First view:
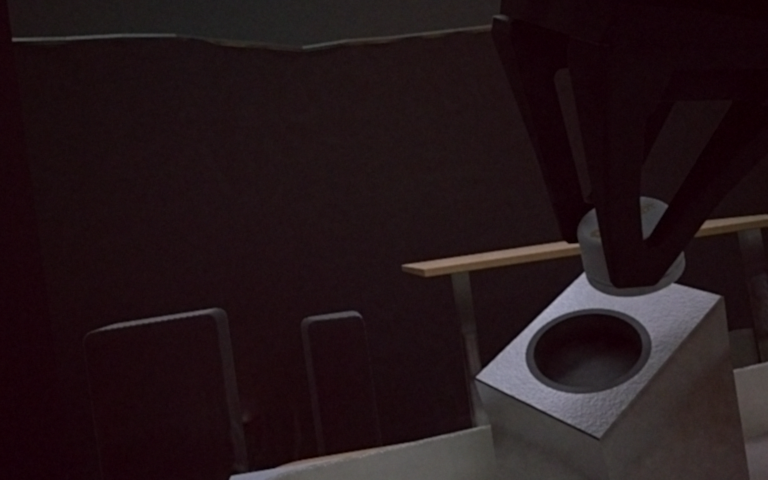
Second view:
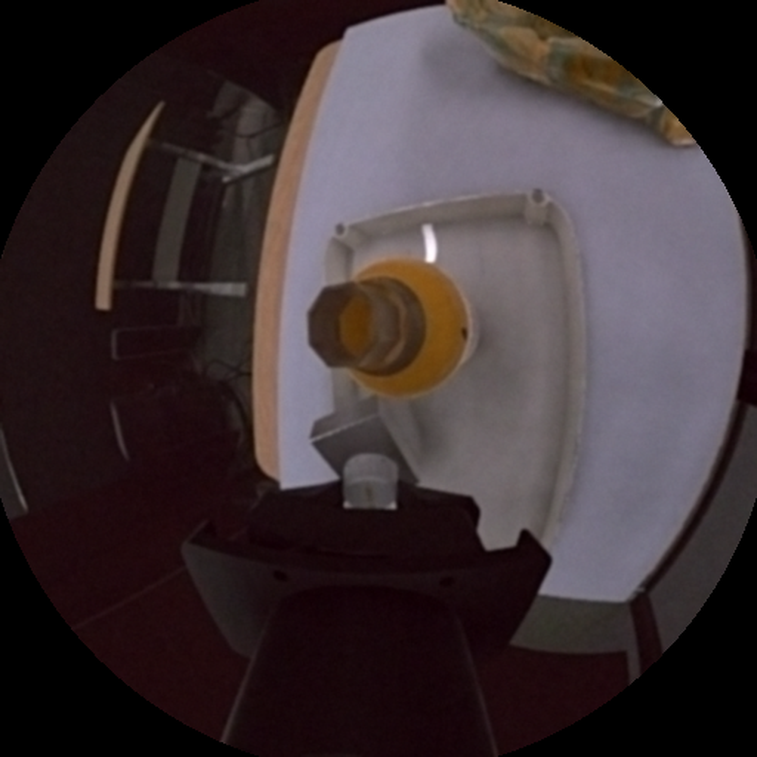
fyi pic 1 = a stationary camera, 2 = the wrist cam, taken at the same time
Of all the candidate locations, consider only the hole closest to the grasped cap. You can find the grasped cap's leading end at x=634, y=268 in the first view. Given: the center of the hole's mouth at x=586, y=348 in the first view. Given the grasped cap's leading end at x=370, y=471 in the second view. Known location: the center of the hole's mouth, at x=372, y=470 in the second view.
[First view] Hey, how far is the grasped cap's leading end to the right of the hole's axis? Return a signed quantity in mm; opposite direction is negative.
20.7

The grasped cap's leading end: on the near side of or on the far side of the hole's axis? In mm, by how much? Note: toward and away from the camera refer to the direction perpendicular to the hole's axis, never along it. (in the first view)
far side, 9.8 mm

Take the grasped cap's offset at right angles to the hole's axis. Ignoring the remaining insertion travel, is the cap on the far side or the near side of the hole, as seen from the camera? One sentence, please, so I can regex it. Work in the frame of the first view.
It is on the far side.

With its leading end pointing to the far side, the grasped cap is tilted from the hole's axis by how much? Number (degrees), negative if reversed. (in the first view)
-1

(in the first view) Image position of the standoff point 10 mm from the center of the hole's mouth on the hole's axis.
x=580, y=326

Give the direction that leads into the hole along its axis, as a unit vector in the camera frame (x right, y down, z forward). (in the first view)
[0.33, 0.81, 0.48]

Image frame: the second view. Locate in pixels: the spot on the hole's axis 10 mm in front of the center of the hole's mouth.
x=372, y=480

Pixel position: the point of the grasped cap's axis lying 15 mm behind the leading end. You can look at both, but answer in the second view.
x=370, y=490

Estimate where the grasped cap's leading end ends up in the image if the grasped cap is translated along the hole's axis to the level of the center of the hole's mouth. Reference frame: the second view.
x=370, y=446

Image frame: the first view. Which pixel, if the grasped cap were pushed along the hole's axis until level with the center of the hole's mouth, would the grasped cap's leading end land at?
x=644, y=319

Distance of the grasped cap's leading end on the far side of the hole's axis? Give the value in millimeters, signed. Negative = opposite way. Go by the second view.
-22.9

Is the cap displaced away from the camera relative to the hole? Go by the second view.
No
